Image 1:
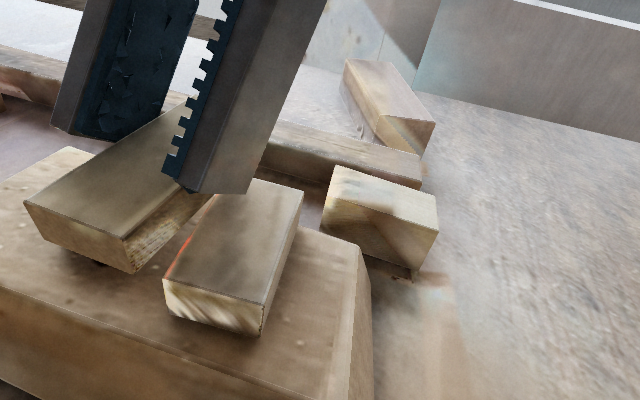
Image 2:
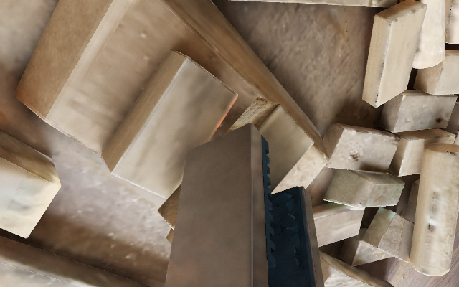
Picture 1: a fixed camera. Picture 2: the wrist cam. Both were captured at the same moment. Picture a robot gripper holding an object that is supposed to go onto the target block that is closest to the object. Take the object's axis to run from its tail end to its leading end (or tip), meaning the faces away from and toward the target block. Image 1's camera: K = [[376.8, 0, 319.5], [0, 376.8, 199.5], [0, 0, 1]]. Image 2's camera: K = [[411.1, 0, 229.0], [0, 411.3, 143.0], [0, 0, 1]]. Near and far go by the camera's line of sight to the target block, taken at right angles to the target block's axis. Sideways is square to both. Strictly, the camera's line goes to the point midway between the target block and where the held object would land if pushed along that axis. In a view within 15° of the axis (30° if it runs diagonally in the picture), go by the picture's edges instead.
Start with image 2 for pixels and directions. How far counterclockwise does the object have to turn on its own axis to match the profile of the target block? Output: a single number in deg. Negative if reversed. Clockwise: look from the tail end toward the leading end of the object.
13.6

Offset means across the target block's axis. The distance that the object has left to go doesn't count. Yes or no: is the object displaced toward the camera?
No

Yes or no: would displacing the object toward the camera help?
Yes

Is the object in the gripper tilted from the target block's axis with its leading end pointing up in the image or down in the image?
Down

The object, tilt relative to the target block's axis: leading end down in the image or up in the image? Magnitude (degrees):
4.9° down
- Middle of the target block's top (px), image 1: [244, 227]
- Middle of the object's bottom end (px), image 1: [168, 190]
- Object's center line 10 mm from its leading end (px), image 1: [163, 160]
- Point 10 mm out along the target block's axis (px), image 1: [245, 199]
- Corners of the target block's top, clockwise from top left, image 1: [229, 170], [306, 189], [264, 307], [157, 279]
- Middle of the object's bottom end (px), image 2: [228, 168]
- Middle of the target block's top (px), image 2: [178, 133]
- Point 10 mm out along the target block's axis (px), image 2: [190, 144]
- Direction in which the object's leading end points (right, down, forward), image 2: [-0.52, -0.29, 0.80]
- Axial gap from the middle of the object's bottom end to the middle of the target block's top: 5.3 mm
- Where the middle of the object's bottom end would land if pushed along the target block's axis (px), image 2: [221, 162]
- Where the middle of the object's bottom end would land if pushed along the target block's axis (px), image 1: [170, 205]

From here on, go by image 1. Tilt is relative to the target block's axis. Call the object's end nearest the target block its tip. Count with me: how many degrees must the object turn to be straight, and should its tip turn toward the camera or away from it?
4.5 degrees, toward the camera.

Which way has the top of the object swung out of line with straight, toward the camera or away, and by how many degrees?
Toward the camera, 4.5°

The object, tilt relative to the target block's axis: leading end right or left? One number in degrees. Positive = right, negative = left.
2.0
